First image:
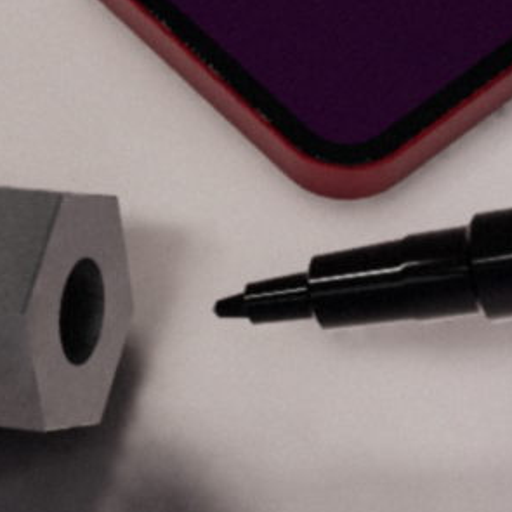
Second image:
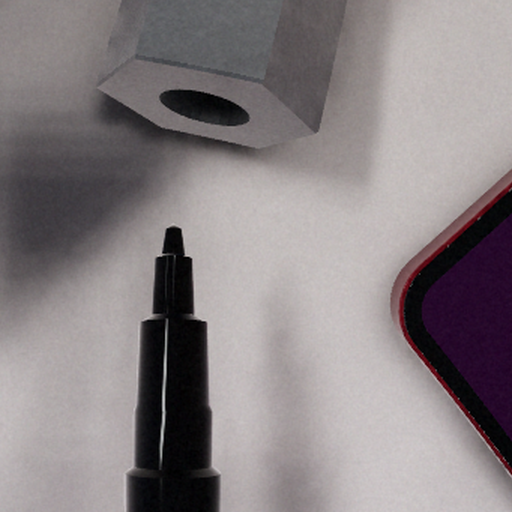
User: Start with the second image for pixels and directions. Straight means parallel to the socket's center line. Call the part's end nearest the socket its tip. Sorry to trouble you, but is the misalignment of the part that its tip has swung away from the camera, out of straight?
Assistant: Yes
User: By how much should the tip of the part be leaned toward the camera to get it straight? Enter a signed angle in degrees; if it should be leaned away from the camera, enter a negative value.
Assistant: 5°
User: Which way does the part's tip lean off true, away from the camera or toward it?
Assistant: Away
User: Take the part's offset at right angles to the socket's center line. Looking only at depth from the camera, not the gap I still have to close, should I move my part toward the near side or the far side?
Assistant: Toward the far side.
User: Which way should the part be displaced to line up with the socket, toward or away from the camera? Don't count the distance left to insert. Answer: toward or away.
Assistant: away
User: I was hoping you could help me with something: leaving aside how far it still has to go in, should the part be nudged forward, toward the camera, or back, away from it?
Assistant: back
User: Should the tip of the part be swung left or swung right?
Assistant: It should be swung right.
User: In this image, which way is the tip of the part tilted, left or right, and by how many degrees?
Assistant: Left, 14 degrees
